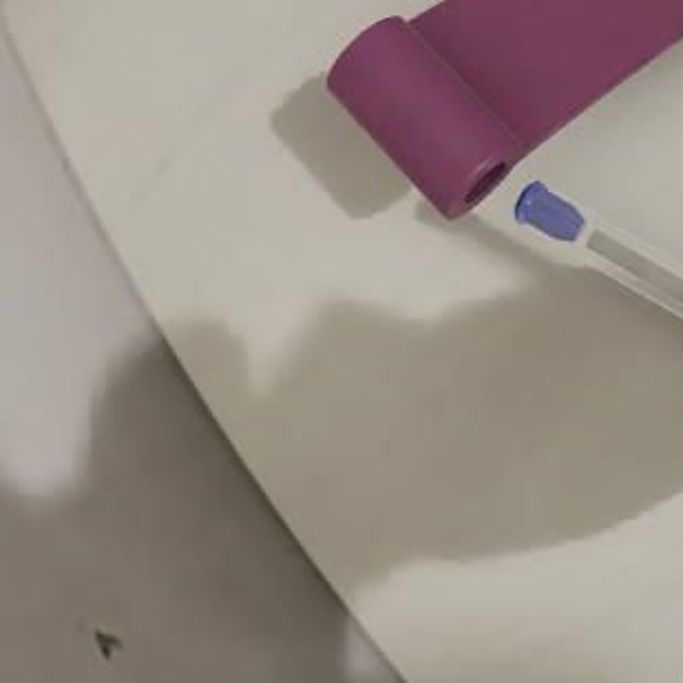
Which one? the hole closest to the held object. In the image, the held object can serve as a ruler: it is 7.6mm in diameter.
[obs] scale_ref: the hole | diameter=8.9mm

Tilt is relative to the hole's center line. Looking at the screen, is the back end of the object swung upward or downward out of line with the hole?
upward
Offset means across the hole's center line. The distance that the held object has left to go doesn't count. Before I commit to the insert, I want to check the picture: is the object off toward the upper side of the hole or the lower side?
It's off toward the upper side in the picture.
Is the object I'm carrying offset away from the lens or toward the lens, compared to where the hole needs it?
It's offset away from the lens.
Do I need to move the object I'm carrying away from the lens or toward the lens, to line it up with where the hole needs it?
I need to move it toward the lens.
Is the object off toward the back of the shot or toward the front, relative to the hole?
Toward the back
